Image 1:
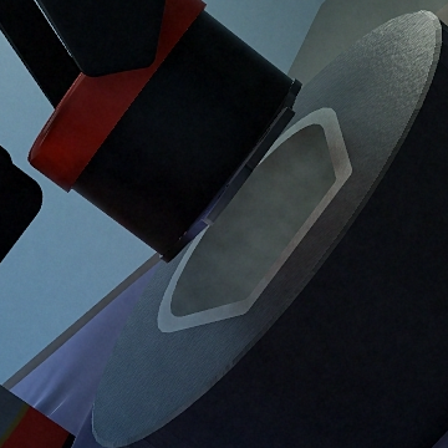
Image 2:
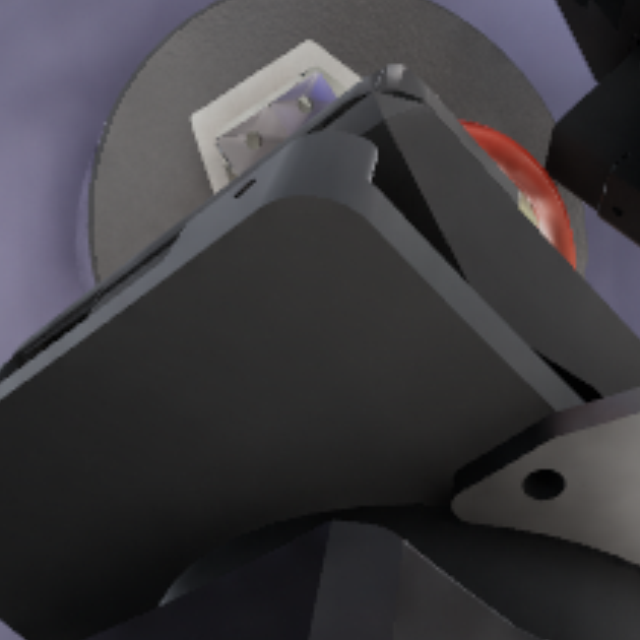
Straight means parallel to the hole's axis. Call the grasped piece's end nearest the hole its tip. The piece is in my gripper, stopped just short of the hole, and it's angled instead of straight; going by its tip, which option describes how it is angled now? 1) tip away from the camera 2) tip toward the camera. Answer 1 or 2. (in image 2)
2
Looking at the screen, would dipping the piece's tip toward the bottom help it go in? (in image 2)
Yes
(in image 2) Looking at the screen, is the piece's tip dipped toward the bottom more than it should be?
No
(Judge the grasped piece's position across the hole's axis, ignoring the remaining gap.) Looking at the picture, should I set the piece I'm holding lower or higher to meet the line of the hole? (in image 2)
higher
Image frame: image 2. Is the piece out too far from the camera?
No
